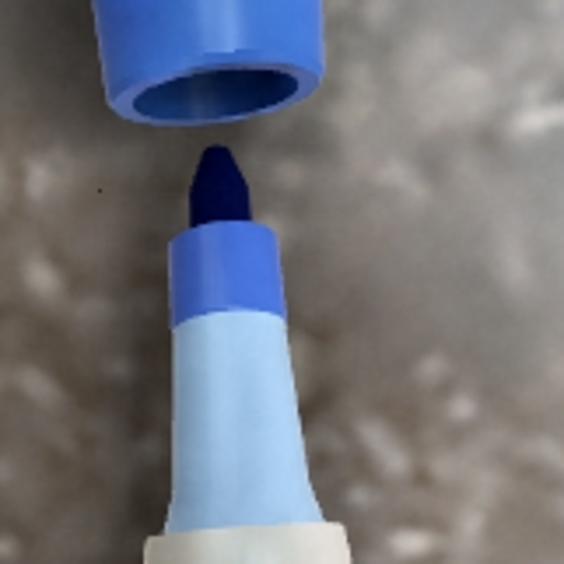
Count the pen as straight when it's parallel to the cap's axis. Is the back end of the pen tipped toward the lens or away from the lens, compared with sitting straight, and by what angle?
Toward the lens, 16°
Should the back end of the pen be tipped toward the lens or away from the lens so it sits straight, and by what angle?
Away from the lens, 16°
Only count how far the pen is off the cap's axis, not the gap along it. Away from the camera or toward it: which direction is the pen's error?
Away from the camera.
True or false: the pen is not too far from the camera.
False
